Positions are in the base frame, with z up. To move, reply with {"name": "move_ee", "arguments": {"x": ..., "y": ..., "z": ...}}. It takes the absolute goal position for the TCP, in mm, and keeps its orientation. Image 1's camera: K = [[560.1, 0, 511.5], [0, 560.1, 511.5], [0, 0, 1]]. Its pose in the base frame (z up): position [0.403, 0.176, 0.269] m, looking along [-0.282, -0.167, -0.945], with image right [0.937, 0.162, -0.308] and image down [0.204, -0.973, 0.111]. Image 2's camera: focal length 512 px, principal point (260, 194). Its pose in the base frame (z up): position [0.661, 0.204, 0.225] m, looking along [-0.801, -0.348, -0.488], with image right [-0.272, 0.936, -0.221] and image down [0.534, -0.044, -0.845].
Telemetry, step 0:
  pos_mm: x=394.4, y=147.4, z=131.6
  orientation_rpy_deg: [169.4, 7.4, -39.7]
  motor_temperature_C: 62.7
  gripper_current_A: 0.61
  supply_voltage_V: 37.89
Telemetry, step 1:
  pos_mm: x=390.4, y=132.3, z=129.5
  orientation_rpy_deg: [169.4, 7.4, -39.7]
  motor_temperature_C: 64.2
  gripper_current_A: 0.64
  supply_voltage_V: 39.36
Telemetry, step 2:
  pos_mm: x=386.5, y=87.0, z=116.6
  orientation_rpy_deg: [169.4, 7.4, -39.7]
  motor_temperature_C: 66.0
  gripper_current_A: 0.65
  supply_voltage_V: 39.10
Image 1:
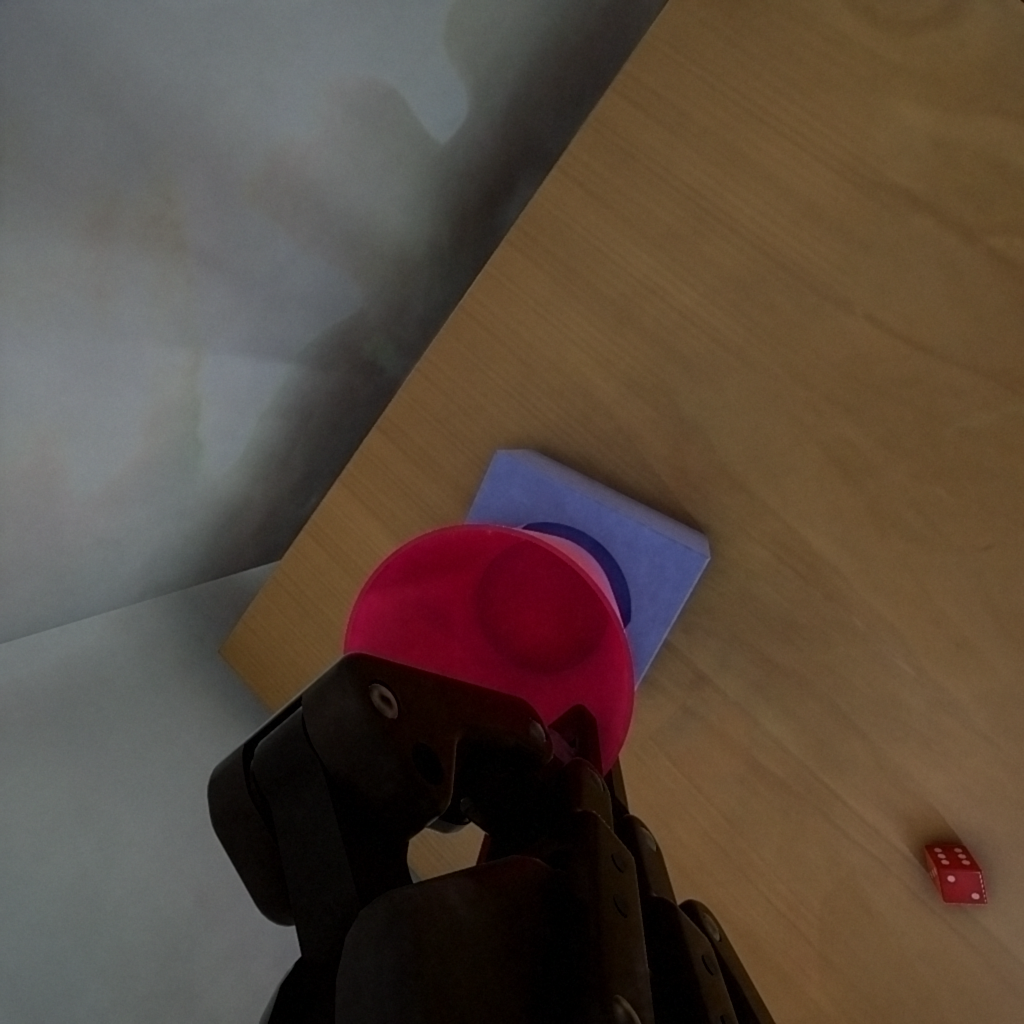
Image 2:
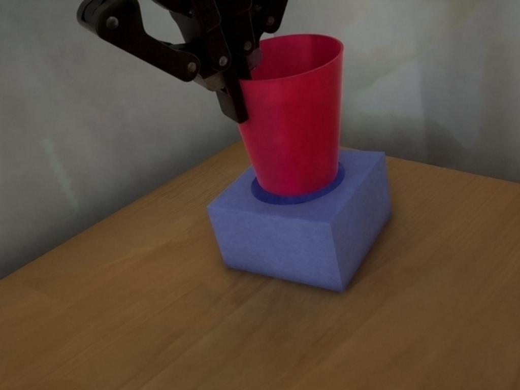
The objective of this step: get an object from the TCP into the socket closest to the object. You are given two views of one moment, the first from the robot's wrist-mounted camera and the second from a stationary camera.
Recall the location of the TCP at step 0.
x=394.4, y=147.4, z=131.6

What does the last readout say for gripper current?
0.65 A

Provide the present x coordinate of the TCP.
386.5 mm
